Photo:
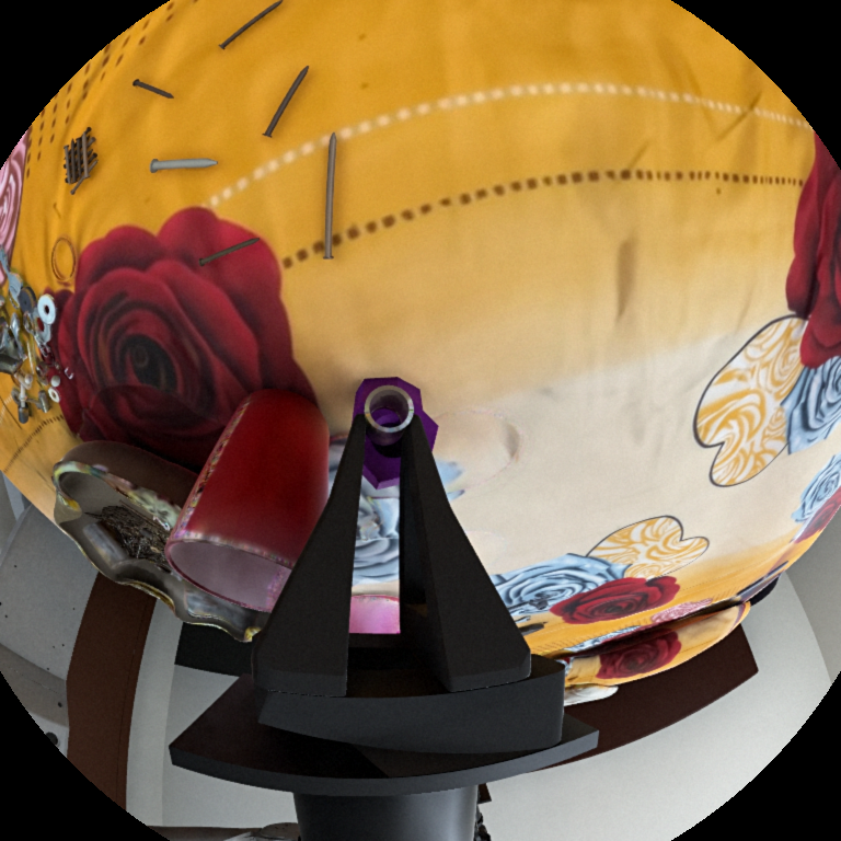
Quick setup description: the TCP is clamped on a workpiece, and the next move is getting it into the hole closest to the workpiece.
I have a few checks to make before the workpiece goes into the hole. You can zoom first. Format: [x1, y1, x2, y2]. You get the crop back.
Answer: [320, 350, 460, 490]
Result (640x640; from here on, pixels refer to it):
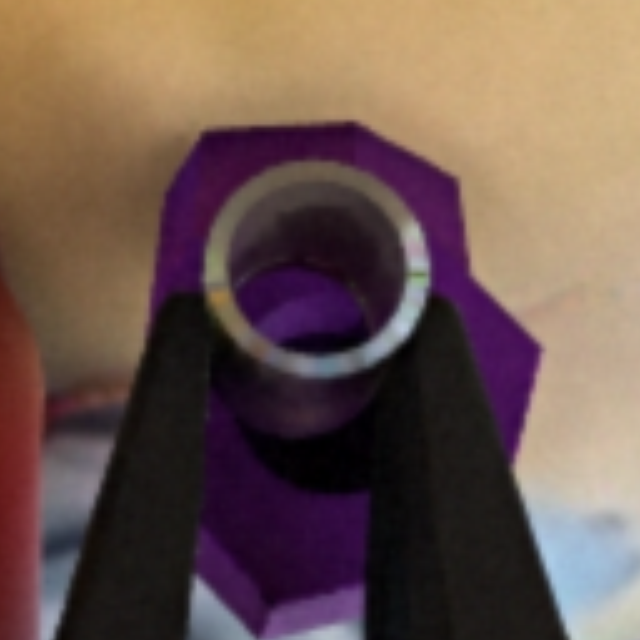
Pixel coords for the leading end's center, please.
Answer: (294, 343)
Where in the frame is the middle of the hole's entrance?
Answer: (335, 392)
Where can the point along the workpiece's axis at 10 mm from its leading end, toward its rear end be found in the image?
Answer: (304, 308)
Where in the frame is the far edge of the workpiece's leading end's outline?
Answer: (320, 256)
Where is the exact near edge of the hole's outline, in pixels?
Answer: (308, 491)
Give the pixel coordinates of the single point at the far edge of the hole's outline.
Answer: (362, 297)
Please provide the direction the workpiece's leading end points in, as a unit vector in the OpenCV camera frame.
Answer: [-0.18, 0.26, 0.95]
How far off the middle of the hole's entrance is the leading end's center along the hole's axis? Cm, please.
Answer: 1.05 cm
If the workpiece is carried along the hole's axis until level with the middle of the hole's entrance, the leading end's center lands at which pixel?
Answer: (285, 381)
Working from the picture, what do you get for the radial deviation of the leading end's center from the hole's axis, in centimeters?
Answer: 0.43
